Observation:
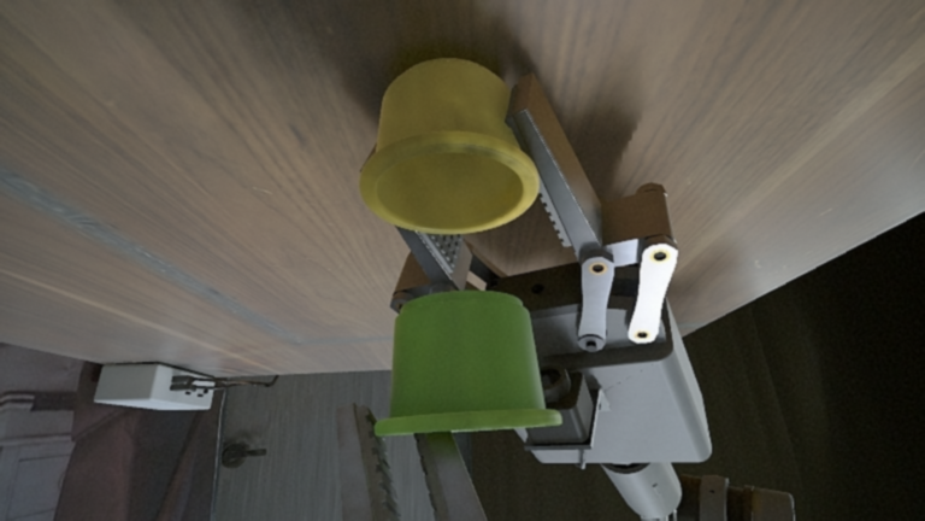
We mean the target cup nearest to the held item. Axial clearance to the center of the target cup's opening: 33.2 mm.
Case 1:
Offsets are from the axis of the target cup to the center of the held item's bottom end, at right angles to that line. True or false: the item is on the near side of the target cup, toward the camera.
False

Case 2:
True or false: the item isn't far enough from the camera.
False

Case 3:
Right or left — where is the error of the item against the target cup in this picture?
Right

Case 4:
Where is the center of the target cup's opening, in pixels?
(449,196)

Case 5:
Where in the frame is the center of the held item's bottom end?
(461,308)

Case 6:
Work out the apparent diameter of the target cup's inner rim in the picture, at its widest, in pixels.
147 px

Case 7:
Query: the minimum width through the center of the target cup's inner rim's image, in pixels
75 px

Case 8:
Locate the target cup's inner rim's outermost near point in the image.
(447,152)

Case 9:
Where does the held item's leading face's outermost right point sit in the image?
(522,304)

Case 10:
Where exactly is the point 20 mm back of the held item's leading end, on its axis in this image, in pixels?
(465,376)

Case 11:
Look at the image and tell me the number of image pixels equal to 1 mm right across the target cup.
3.2

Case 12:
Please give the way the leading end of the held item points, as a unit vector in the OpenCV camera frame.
[-0.06, -0.93, 0.36]

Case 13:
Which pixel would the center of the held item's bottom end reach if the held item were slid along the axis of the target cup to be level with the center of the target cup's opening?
(457,209)
